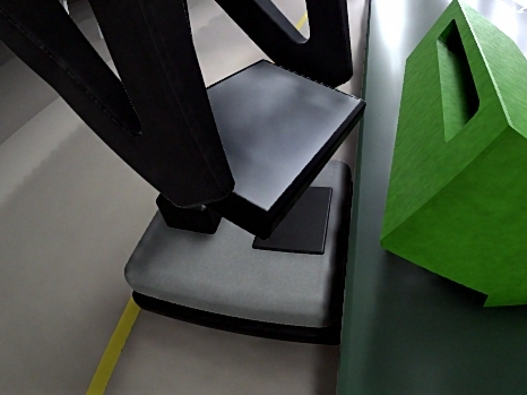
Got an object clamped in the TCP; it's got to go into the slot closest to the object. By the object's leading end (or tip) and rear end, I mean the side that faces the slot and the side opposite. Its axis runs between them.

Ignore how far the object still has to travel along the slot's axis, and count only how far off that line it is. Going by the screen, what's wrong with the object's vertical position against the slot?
It's low
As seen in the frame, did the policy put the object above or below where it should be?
Below
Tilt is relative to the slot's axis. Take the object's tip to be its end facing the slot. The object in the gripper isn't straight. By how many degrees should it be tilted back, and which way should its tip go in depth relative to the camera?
18°, tip away from the camera
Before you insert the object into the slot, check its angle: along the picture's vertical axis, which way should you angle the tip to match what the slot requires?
Down
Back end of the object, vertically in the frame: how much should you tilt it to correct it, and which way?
12°, up
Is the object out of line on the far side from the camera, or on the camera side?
On the camera side, 3 mm.
